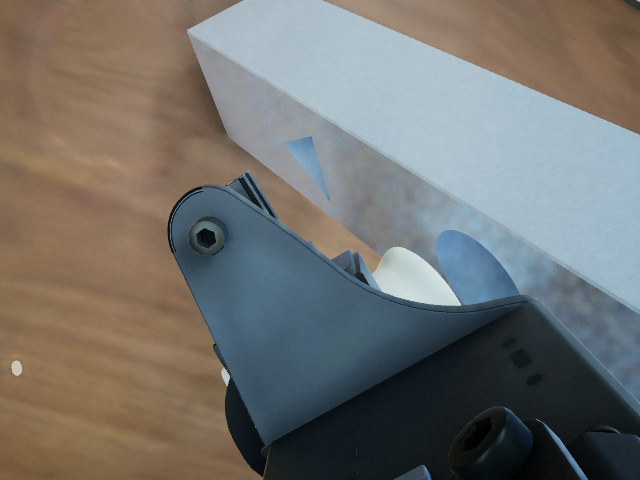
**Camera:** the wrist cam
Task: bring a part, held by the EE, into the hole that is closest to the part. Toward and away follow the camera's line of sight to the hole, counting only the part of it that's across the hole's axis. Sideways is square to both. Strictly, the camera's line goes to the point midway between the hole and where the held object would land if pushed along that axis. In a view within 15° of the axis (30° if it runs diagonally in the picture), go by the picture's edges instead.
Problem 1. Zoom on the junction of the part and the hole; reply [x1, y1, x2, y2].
[300, 140, 580, 420]
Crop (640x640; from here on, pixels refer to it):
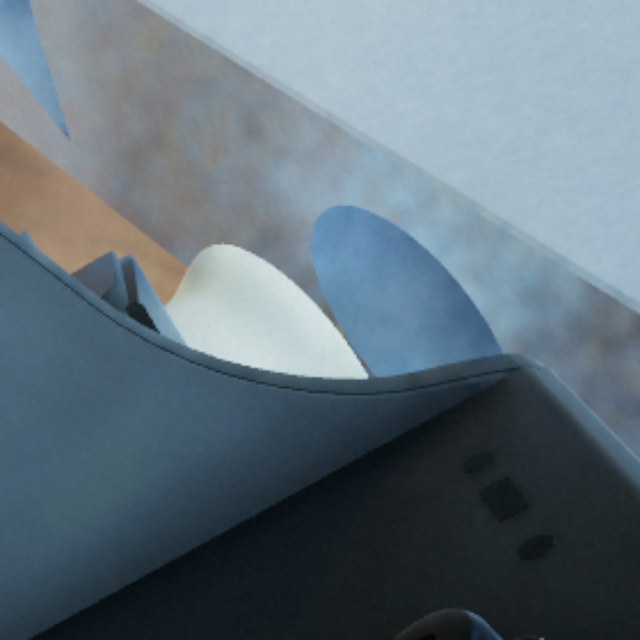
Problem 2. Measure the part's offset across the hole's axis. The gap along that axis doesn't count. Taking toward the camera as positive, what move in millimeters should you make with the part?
-2.4 mm
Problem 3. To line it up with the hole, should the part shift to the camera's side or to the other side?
the other side
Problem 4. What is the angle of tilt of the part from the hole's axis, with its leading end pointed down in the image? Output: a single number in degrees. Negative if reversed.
-1
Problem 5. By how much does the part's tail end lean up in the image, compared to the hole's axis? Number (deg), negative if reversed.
-1
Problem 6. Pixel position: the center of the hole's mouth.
[408, 327]
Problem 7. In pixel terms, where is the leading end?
[291, 362]
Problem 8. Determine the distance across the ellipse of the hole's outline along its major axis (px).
293
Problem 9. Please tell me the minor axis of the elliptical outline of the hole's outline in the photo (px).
122
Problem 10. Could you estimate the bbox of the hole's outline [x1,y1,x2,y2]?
[311, 205, 517, 446]
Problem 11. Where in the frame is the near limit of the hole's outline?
[463, 289]
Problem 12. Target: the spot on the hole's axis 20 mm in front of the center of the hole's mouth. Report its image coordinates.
[269, 431]
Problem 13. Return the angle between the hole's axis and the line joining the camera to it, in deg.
65
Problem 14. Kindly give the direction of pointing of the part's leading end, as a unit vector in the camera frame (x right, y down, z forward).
[0.79, -0.54, 0.30]
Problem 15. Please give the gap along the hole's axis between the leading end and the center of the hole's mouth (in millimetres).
14.3
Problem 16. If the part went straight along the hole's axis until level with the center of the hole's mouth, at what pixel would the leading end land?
[391, 288]
